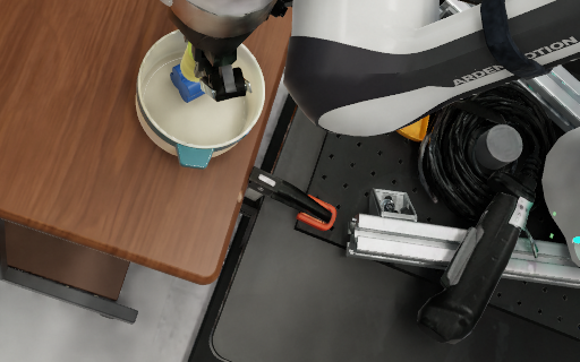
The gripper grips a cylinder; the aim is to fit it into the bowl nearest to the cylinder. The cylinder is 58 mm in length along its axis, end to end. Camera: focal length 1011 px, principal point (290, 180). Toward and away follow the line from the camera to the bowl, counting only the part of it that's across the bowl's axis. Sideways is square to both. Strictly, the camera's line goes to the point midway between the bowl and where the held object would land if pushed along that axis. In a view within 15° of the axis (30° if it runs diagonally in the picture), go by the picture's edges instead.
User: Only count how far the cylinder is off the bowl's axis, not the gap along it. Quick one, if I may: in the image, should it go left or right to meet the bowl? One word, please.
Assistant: right
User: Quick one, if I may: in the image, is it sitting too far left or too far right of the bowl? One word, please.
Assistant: left
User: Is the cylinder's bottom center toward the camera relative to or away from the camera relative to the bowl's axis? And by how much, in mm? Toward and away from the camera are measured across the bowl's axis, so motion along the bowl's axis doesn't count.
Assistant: away, 8.1 mm
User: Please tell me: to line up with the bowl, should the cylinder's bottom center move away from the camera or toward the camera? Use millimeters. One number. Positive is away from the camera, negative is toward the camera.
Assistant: -8.1
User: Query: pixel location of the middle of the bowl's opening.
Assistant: (202, 86)
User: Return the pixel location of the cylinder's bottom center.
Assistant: (195, 67)
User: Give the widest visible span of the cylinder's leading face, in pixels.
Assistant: 32 px
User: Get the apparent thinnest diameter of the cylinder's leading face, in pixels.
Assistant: 29 px
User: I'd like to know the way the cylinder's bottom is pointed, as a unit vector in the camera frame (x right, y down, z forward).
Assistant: [-0.22, 0.20, 0.96]
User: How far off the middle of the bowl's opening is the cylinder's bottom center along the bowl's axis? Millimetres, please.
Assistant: Unclear at this size: roughly 0 to 100 mm. A closer look would settle it.
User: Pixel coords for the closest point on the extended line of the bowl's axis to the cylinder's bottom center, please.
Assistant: (205, 80)
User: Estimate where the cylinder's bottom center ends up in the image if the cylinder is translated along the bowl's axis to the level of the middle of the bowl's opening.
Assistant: (193, 73)
